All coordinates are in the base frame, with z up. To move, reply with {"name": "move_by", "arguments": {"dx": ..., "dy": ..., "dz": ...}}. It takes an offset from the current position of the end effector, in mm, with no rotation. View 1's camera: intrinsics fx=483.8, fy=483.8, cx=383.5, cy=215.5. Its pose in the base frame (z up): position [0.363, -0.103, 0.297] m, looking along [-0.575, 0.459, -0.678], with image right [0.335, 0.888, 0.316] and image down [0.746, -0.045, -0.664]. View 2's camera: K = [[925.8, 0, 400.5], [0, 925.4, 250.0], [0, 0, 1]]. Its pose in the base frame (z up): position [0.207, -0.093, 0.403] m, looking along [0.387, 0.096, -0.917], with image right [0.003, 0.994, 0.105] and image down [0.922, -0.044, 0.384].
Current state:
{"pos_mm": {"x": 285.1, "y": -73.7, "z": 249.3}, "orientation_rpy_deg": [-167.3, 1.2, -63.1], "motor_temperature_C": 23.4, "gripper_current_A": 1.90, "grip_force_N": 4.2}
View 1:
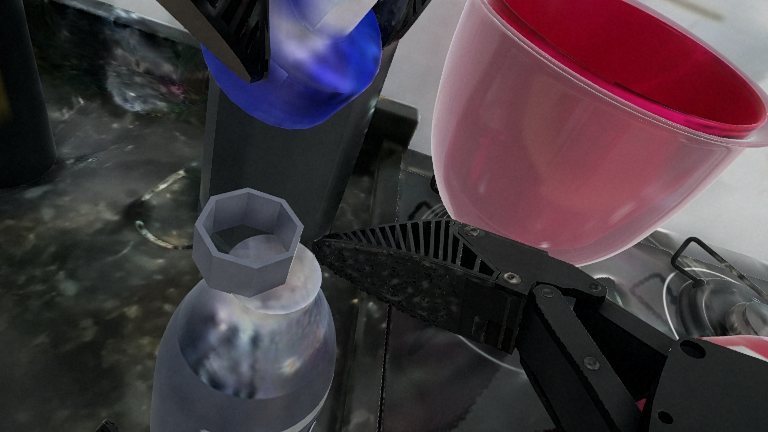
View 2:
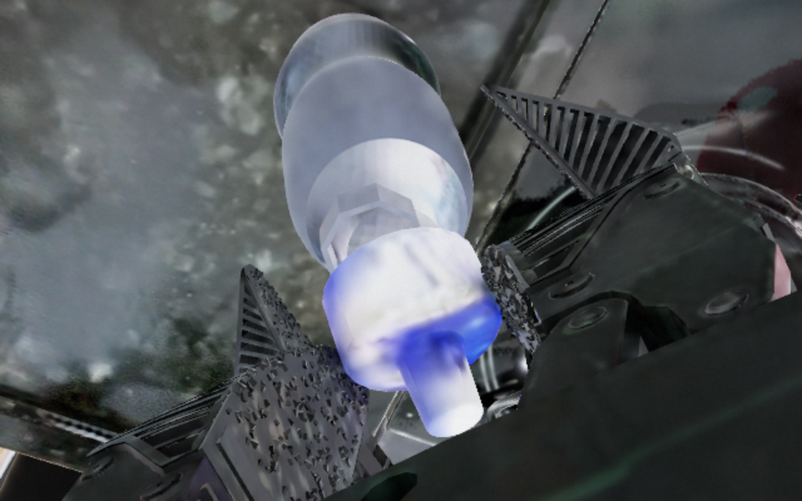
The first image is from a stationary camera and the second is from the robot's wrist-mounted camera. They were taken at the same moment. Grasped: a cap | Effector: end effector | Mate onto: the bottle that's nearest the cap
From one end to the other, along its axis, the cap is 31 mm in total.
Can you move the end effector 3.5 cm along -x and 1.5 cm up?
{"name": "move_by", "arguments": {"dx": -35.0, "dy": 0.0, "dz": 15.0}}
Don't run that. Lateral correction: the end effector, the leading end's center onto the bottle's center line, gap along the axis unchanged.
{"name": "move_by", "arguments": {"dx": 9.9, "dy": -1.6, "dz": 0.0}}
